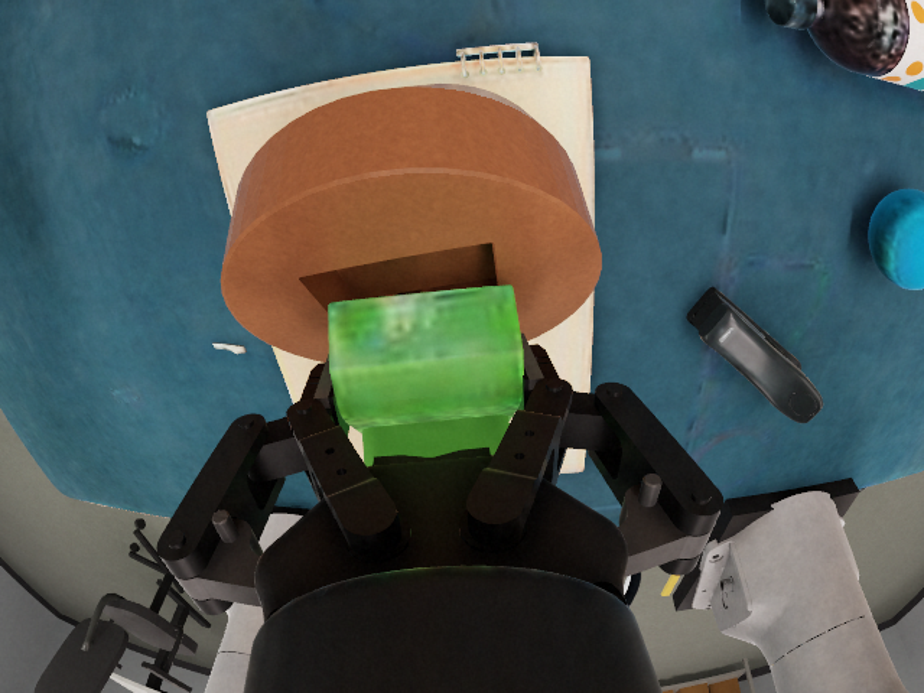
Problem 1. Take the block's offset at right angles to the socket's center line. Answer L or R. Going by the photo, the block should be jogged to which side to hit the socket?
L
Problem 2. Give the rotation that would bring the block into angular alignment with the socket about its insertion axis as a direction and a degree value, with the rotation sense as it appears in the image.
anticlockwise 8 deg
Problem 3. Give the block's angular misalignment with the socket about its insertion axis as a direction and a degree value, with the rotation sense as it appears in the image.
clockwise 8 deg
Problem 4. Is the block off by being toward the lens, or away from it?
Away from the lens, 12.6 mm.
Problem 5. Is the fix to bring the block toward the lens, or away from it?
Toward the lens, 12.6 mm.
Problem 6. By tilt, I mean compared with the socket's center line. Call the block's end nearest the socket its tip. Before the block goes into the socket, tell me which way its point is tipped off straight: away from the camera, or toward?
Toward
